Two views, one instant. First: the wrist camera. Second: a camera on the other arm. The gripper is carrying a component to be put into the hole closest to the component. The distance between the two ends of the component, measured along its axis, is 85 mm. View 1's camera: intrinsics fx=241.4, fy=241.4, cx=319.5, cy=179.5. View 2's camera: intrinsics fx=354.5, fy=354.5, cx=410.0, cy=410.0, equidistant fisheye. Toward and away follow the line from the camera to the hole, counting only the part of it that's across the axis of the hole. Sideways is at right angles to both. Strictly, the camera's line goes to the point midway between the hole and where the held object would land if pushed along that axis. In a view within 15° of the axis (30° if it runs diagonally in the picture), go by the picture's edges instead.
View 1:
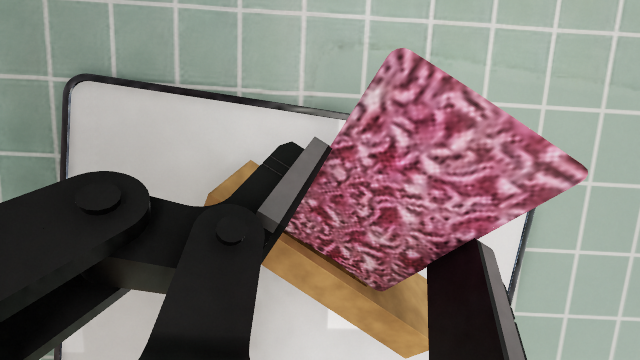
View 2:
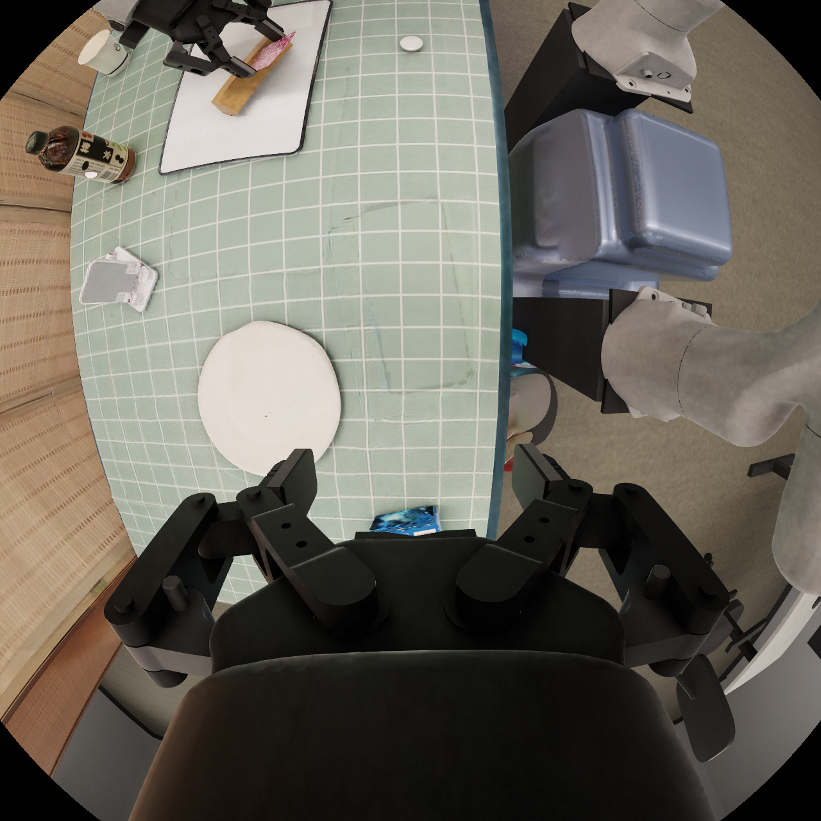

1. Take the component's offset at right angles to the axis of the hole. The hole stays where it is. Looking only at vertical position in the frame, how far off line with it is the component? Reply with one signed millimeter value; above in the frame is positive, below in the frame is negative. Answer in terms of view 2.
-1.9 mm
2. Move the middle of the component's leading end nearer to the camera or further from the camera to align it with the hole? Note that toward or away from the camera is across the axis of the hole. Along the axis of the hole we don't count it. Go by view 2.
Further
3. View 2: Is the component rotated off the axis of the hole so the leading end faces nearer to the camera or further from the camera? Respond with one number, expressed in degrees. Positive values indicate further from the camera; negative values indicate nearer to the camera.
3
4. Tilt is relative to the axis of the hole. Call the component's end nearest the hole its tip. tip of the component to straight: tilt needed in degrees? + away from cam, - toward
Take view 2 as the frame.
-3°
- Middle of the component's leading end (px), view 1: (330, 259)
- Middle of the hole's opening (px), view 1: (317, 250)
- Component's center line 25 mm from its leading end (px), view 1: (358, 233)
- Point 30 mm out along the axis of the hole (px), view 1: (353, 214)
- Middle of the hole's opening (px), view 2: (254, 61)
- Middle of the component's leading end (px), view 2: (251, 63)
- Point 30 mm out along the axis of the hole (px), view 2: (266, 58)
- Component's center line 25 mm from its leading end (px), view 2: (259, 59)
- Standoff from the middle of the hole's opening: 0.29 cm
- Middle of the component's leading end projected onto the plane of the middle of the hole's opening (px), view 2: (250, 63)
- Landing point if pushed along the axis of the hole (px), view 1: (326, 262)
